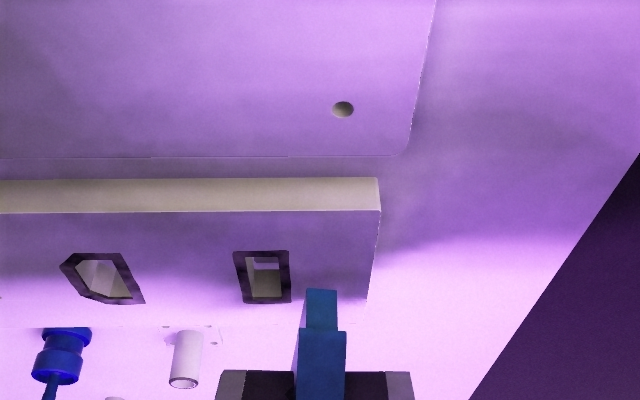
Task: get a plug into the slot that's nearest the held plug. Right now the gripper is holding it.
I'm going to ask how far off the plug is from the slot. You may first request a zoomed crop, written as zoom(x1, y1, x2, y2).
zoom(230, 160, 470, 400)
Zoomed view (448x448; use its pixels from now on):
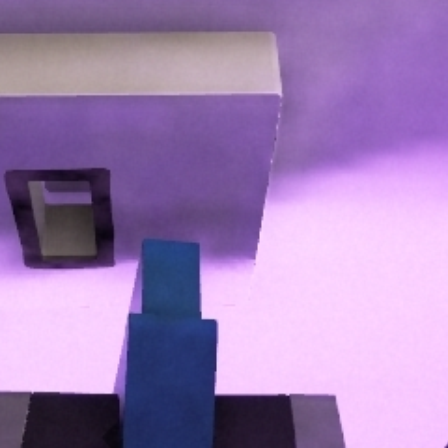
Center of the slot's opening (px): (64, 223)
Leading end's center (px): (160, 288)
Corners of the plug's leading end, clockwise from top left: (143, 238), (199, 243), (175, 333), (124, 329)
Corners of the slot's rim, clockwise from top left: (25, 181), (90, 180), (98, 260), (41, 260)
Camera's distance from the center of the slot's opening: 12.5 cm
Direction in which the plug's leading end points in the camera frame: [0.00, -0.69, 0.73]
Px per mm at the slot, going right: 8.1
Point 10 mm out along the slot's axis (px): (60, 297)
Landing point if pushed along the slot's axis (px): (159, 222)

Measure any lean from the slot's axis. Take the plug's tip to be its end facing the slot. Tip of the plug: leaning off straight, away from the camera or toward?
Away

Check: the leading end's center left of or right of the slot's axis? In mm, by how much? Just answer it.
Right, 11.8 mm

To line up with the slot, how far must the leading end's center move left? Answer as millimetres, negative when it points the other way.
+11.8

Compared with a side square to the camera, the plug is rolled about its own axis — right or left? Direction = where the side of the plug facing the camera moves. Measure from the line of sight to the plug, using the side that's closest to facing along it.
Right

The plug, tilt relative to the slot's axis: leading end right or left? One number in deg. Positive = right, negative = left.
+2

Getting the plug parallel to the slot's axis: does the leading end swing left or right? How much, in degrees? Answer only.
Left, 2°

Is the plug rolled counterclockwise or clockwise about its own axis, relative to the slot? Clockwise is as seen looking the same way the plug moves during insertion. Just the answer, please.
Clockwise

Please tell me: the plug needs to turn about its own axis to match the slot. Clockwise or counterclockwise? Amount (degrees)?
Counterclockwise, 8°
